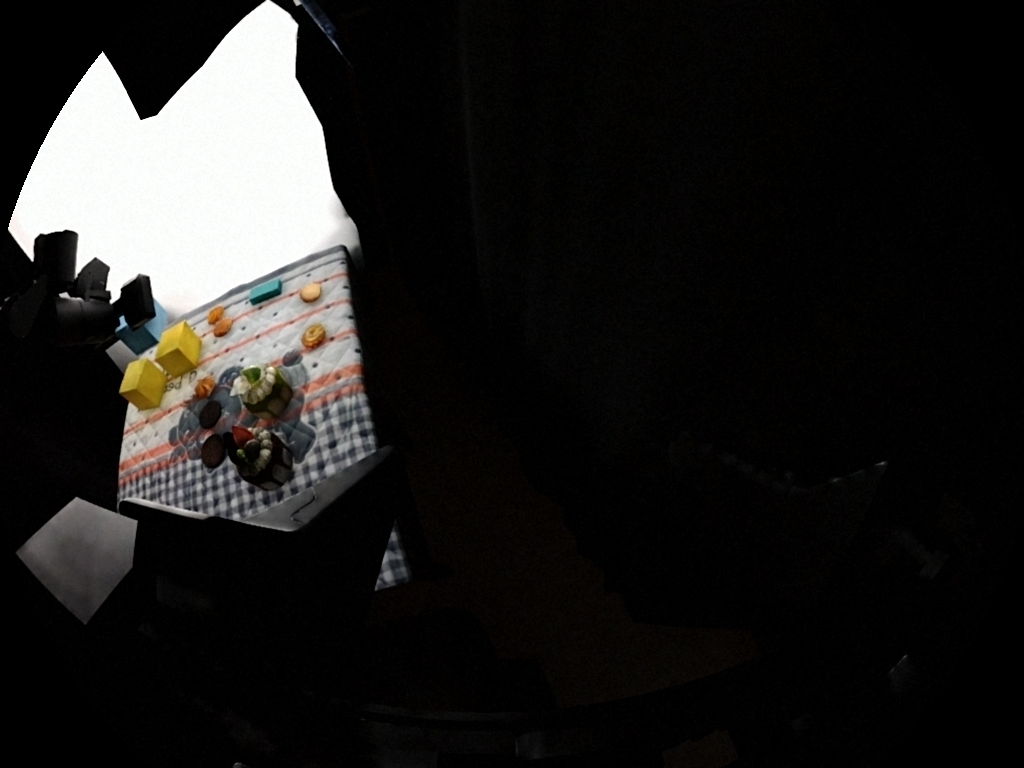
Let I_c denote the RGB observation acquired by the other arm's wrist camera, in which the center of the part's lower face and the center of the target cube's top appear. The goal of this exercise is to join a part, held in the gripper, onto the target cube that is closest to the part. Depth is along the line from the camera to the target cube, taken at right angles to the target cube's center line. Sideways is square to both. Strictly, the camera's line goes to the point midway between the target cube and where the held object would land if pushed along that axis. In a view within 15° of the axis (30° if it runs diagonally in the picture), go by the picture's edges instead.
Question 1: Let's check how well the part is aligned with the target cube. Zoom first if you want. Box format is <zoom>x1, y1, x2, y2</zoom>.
<zoom>100, 290, 210, 400</zoom>
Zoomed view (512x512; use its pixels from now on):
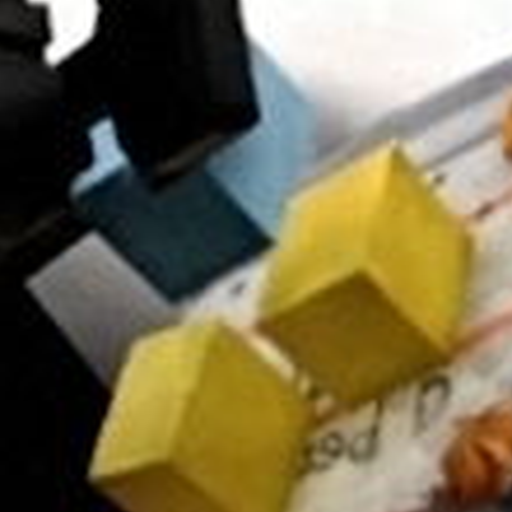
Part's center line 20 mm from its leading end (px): (209, 173)
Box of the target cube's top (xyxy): [250, 139, 395, 328]
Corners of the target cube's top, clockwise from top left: (284, 200), (395, 139), (363, 267), (250, 328)
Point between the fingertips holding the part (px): (199, 146)
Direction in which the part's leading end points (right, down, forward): [-0.03, 0.49, 0.87]
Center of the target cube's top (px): (321, 232)
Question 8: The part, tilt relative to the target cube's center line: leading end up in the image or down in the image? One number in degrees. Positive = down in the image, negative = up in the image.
-1
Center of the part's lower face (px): (243, 208)
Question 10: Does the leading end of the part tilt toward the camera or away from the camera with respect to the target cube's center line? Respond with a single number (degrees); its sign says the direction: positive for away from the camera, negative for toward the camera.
1
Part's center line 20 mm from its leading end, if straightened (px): (210, 172)
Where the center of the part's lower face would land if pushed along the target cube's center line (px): (299, 266)
